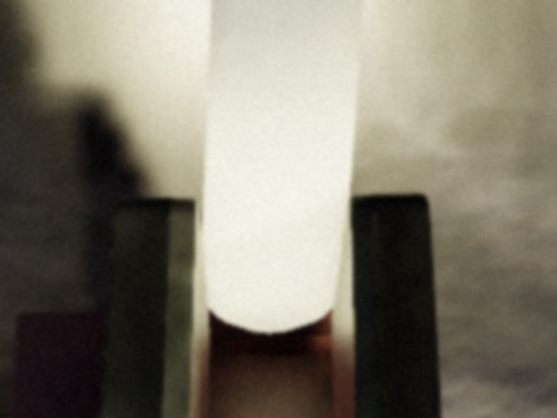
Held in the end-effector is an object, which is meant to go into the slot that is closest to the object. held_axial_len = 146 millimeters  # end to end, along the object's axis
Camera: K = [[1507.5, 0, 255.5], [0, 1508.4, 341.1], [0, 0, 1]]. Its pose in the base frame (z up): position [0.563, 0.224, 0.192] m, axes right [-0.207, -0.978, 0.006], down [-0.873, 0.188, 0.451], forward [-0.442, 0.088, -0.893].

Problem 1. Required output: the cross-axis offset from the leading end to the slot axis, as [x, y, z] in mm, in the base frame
[0.0, -2.1, -0.6]

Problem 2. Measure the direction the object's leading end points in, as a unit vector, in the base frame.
[-0.82, 0.17, -0.54]

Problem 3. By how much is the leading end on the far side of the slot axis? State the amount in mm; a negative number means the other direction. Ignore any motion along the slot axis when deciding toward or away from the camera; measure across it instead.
-0.7

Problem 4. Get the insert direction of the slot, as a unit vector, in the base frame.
[-0.83, 0.16, -0.54]

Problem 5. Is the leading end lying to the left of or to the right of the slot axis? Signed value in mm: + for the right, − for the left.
-2.0

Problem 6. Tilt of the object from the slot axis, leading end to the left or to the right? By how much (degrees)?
0°
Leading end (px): (272, 326)
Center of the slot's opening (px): (292, 346)
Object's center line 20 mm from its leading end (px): (273, 201)
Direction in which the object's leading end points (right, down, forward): [0.00, 0.50, 0.86]
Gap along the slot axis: 4.9 mm
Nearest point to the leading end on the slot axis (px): (293, 319)
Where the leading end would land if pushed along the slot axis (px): (272, 352)
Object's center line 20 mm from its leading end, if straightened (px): (272, 199)
